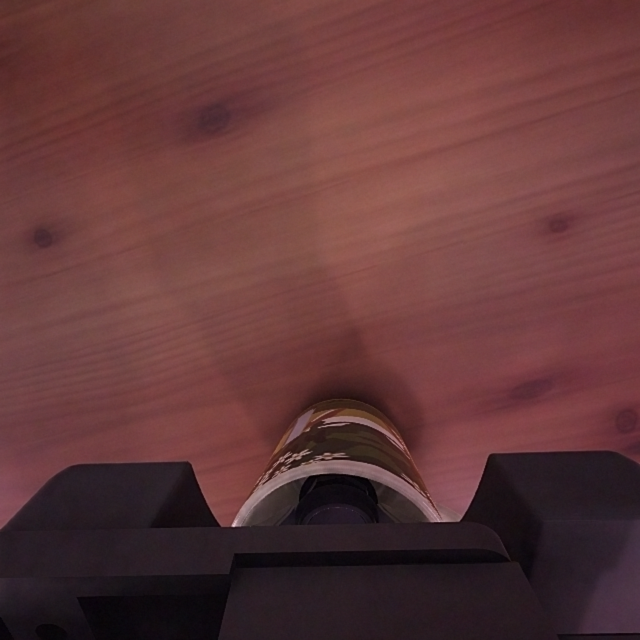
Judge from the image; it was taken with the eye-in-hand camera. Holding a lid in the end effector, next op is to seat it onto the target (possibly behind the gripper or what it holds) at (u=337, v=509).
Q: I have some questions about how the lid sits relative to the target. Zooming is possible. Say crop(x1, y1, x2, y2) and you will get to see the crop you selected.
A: crop(270, 450, 400, 580)
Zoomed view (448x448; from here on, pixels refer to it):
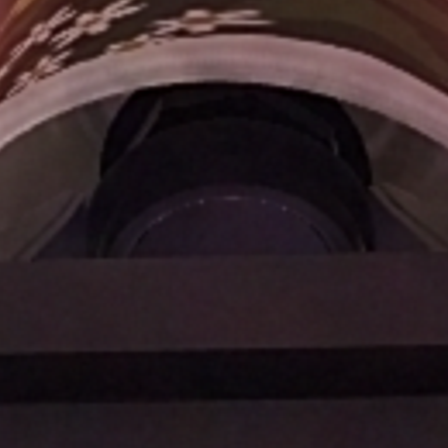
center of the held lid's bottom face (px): (229, 238)
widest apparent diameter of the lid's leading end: 294 px
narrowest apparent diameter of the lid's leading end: 234 px
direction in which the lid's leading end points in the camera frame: [0.01, -0.27, 0.96]
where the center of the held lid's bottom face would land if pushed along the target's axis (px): (230, 211)
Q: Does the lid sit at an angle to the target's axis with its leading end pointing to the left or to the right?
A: left
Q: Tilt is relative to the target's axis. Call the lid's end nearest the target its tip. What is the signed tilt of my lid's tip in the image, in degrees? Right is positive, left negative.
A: -5°
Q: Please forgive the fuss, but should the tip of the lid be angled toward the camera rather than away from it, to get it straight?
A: No
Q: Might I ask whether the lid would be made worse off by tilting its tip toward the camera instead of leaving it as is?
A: Yes
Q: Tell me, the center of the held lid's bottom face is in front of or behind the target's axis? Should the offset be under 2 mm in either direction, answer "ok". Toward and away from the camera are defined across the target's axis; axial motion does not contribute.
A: ok
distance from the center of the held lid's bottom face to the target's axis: 1.0 mm
